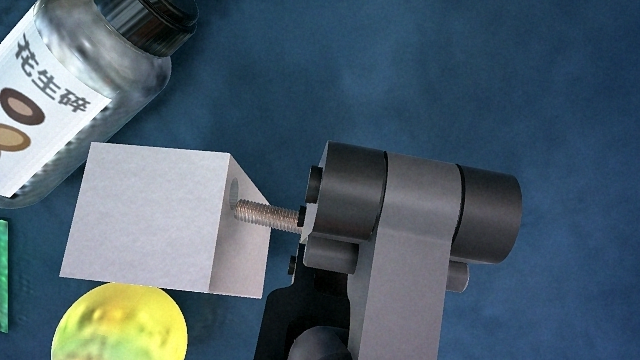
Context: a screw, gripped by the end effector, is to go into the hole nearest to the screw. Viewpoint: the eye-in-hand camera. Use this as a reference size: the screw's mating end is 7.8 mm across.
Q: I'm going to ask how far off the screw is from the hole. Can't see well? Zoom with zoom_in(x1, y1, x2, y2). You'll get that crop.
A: zoom_in(200, 150, 310, 260)
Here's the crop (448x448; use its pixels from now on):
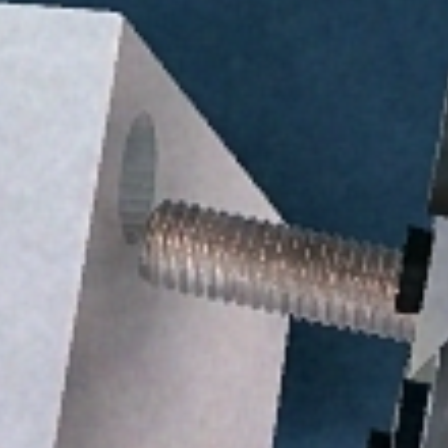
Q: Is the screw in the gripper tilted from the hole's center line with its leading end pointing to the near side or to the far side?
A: Near side
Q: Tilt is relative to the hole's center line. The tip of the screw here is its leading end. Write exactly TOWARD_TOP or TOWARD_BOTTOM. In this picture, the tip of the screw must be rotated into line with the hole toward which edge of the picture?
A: TOWARD_BOTTOM
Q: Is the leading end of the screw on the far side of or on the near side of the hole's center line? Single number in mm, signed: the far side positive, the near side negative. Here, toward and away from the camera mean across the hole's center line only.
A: -5.6
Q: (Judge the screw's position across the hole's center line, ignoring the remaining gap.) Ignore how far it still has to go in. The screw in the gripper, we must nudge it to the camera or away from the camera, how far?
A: Away from the camera, 5.6 mm.
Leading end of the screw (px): (149, 240)
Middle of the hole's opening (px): (138, 178)
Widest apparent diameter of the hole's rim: 135 px
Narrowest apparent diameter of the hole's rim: 36 px
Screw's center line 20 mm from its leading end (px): (376, 289)
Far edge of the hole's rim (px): (155, 180)
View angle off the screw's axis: 80 degrees
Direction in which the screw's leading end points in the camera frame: [-0.98, -0.21, 0.02]
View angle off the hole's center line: 75 degrees
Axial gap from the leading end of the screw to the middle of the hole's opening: 3.0 mm
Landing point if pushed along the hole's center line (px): (115, 236)
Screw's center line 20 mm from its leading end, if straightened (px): (379, 261)
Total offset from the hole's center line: 7.7 mm
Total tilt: 8 degrees
